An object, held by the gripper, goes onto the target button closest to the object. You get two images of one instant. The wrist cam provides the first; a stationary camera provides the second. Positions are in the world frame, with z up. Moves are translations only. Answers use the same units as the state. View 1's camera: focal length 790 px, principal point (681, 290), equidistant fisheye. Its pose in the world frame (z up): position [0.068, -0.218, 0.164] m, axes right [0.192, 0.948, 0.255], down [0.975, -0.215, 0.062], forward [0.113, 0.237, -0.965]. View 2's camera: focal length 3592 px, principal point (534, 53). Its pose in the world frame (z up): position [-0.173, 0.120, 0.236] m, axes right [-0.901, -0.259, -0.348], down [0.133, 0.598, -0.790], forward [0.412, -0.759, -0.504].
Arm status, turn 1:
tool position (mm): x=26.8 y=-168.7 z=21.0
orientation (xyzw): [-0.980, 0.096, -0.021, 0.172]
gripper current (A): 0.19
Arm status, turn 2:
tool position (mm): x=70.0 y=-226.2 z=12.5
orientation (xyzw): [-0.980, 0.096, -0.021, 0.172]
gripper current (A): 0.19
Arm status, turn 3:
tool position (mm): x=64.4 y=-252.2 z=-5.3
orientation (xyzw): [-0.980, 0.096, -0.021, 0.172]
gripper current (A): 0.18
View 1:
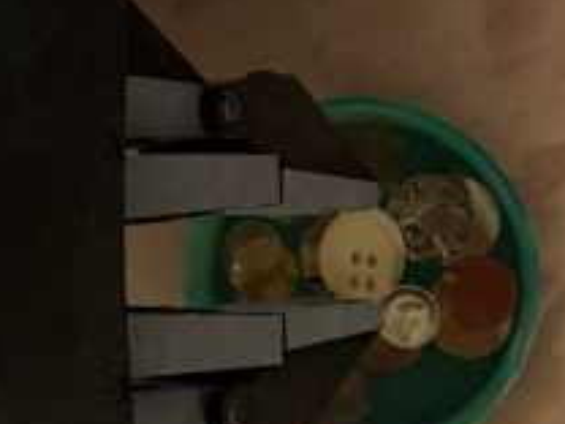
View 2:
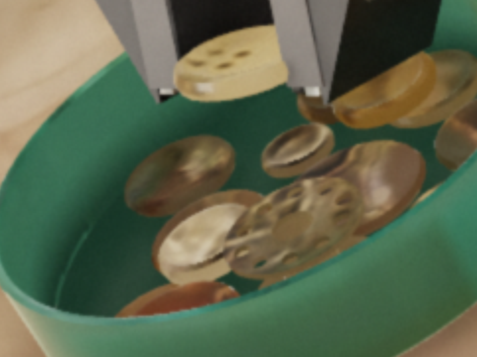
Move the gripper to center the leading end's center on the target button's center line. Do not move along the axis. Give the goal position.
x=63.0 y=-261.2 z=-5.3

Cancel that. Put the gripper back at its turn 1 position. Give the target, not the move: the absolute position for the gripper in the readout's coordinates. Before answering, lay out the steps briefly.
Now at x=64.4 y=-252.2 z=-5.3
Move by x=-37.6 y=83.5 z=26.3
x: 64.4 - 37.6 = 26.8
y: -252.2 + 83.5 = -168.7
z: -5.3 + 26.3 = 21.0
So: x=26.8 y=-168.7 z=21.0

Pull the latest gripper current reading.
0.18 A
